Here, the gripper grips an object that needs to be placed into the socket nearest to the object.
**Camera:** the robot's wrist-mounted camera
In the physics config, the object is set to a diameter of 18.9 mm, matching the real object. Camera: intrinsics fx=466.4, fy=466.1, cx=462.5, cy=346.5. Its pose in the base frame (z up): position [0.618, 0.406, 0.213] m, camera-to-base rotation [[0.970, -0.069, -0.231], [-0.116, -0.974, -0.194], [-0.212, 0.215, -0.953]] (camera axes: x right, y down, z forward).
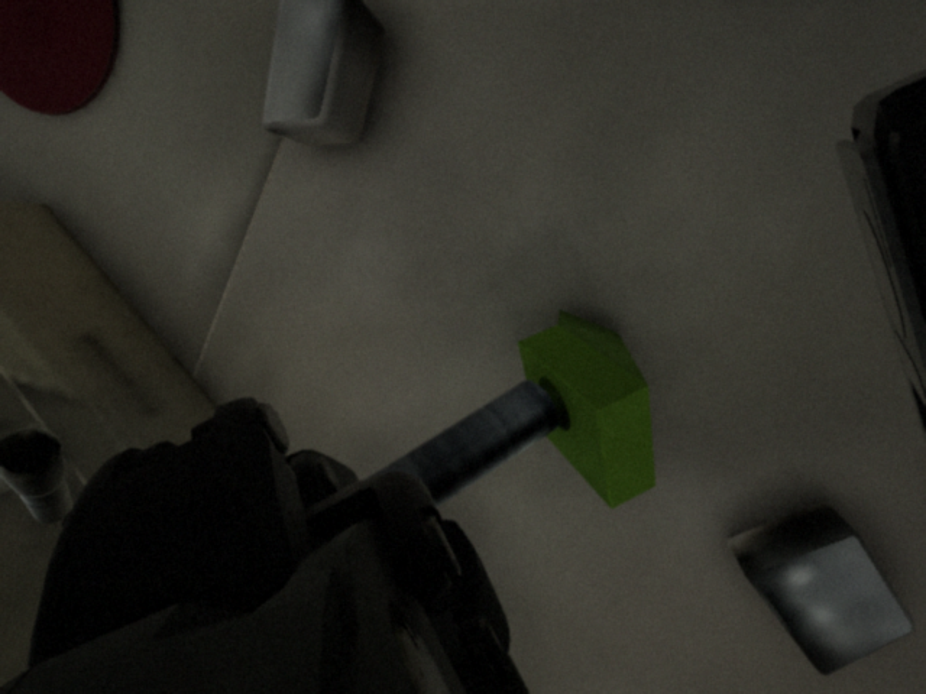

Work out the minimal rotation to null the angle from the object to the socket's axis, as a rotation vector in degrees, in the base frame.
[0, -9, -4]
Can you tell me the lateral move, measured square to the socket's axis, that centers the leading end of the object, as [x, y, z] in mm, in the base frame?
[0.0, -2.7, -1.3]
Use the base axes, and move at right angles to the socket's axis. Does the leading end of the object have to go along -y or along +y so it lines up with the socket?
-y
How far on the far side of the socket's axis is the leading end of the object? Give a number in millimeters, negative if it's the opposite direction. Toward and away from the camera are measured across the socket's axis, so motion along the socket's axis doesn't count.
-2.2
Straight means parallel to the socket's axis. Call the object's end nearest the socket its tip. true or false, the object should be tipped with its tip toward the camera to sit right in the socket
true
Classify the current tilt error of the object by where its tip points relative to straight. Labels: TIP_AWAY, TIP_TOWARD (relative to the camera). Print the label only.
TIP_AWAY
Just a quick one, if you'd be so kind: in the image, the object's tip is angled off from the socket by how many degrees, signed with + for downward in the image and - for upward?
-7°
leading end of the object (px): x=544, y=401
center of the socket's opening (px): x=554, y=403
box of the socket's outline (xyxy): [539, 377, 570, 430]
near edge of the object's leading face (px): x=554, y=396
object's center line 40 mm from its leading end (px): x=442, y=466
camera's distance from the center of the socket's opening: 16.1 cm
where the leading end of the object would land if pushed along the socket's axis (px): x=553, y=397
